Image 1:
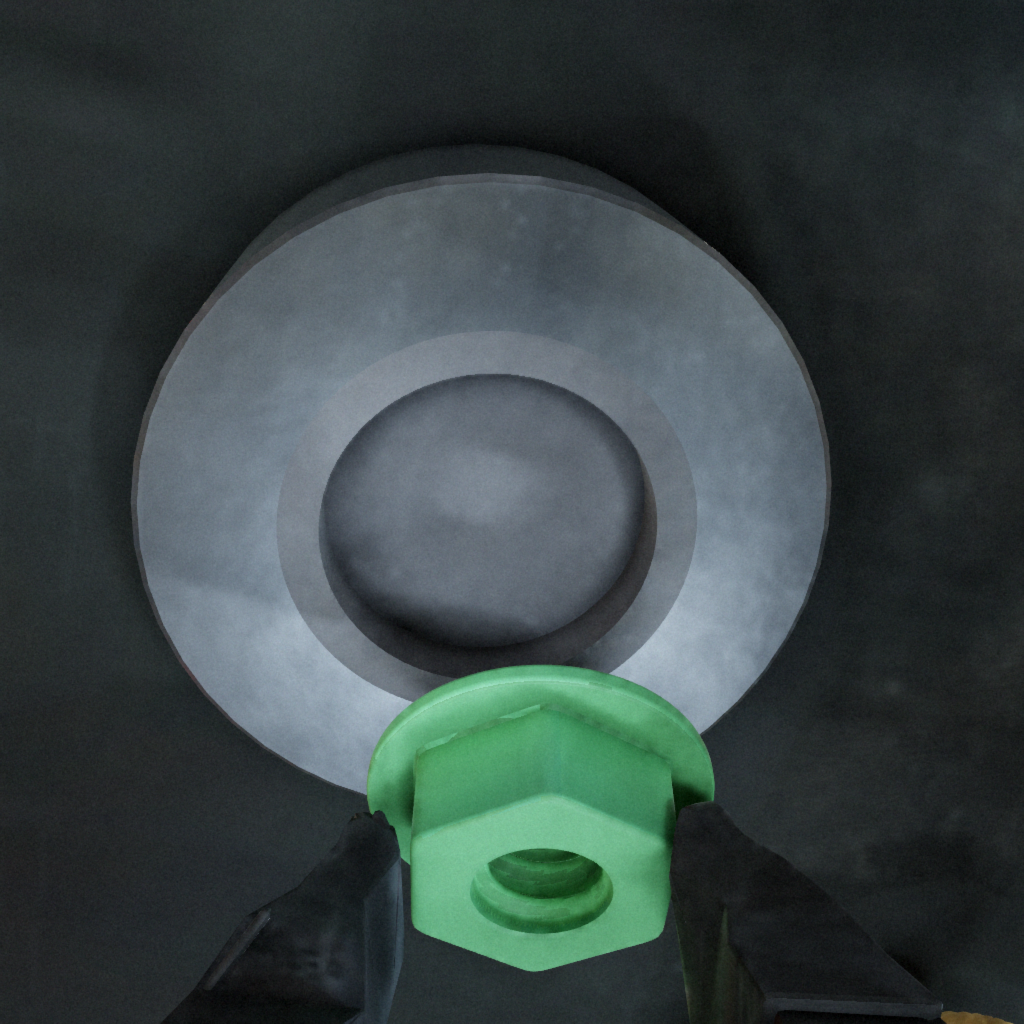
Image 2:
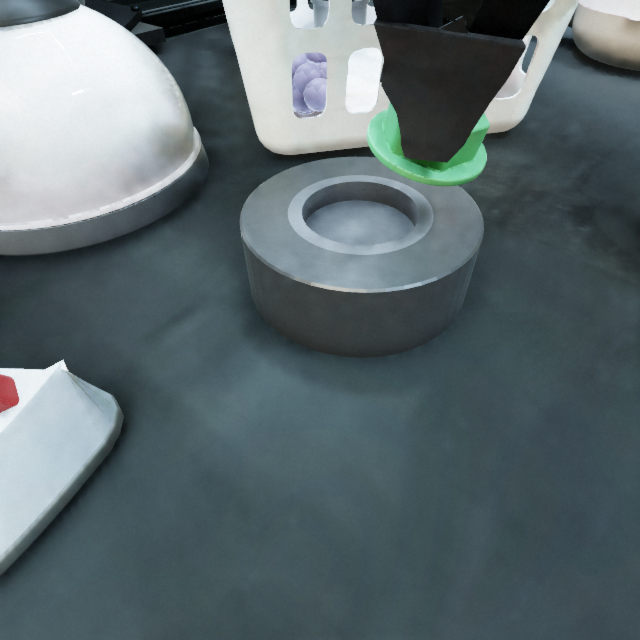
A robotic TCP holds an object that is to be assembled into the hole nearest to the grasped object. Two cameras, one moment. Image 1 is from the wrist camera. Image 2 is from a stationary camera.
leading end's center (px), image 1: (539,784)
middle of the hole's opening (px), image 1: (489,536)
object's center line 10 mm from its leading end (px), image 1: (541,869)
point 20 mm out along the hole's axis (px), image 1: (502,627)
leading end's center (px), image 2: (425,147)
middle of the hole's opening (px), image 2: (360,210)
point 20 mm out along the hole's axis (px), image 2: (363,150)
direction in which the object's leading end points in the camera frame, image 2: [-0.15, 0.56, 0.81]
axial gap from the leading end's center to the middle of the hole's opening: 22 mm
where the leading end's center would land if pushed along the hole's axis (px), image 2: (414,215)
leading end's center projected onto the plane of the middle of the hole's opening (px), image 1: (521,665)
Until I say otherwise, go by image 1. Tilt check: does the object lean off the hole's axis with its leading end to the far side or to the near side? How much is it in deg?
12° to the near side
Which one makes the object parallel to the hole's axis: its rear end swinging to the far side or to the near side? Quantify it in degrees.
12° to the near side
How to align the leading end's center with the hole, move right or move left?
left
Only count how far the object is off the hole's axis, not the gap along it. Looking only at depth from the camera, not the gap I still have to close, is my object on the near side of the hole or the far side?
It's on the far side.
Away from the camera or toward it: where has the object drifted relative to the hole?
Away from it
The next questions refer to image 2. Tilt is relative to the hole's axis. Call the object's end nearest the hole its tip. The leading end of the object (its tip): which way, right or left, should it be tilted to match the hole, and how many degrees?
Right, 11°
